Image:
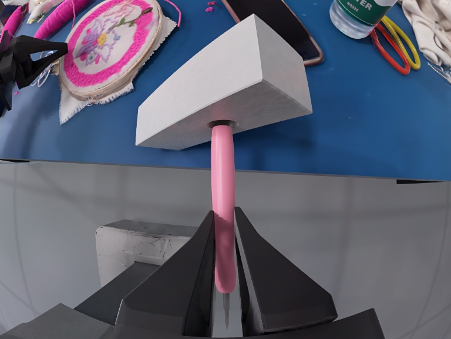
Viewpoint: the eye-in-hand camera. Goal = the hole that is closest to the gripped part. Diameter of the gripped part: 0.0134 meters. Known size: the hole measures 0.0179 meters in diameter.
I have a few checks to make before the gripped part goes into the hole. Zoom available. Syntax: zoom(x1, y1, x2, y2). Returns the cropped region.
zoom(180, 100, 290, 210)
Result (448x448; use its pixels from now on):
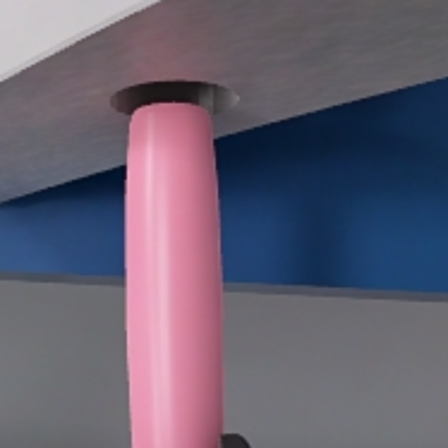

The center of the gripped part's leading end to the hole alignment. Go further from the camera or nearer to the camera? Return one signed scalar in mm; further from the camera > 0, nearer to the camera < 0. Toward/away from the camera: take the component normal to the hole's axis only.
-4.4
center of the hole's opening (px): (173, 101)
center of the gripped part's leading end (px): (170, 113)
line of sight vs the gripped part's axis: 74 degrees
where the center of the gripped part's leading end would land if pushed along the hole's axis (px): (170, 110)
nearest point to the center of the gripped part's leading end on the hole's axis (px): (173, 103)
